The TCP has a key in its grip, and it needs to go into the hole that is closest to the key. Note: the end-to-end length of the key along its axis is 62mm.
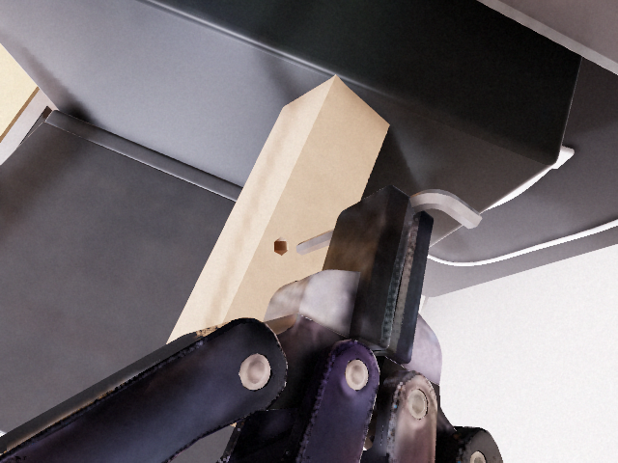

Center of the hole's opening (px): [281, 246]
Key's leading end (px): [301, 249]
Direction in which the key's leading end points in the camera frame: [-0.52, 0.23, 0.82]
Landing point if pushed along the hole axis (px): [261, 249]
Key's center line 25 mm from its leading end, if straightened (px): [347, 248]
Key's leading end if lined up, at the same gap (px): [322, 245]

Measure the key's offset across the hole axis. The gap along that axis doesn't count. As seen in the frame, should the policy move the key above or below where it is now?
Above

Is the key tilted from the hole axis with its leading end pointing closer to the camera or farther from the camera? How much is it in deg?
1° farther

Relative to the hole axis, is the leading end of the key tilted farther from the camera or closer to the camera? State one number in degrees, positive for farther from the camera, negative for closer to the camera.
1

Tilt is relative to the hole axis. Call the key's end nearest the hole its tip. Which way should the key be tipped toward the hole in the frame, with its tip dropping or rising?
rising

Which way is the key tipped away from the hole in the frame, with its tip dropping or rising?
dropping

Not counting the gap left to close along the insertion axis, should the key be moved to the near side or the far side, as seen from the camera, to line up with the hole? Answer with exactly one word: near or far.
far

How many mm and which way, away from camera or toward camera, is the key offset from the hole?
9 mm toward the camera.
